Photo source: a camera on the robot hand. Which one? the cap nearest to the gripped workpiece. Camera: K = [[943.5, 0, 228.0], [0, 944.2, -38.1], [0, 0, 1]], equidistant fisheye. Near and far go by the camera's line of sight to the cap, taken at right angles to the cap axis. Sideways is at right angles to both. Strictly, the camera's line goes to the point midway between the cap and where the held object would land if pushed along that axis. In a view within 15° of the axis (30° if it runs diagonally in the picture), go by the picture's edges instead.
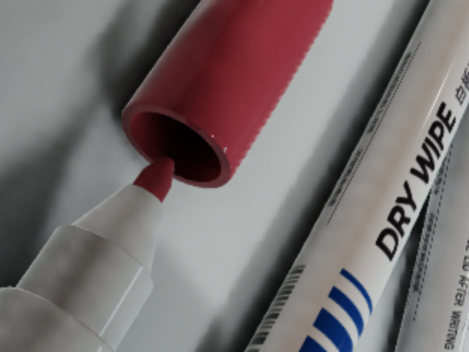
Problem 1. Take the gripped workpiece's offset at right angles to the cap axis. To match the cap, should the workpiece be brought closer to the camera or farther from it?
Farther
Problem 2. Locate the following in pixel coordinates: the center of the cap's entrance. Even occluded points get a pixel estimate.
(174, 148)
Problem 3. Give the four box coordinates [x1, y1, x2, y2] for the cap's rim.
[130, 111, 221, 181]
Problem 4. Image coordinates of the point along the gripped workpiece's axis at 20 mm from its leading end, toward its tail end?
(76, 301)
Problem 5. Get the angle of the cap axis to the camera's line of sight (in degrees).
62°
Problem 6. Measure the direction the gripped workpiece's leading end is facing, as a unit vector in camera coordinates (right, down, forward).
[0.45, -0.64, 0.62]
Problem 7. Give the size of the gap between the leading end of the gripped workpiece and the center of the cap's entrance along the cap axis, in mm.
2.9 mm
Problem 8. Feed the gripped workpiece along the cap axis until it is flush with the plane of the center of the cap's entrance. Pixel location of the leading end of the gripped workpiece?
(181, 140)
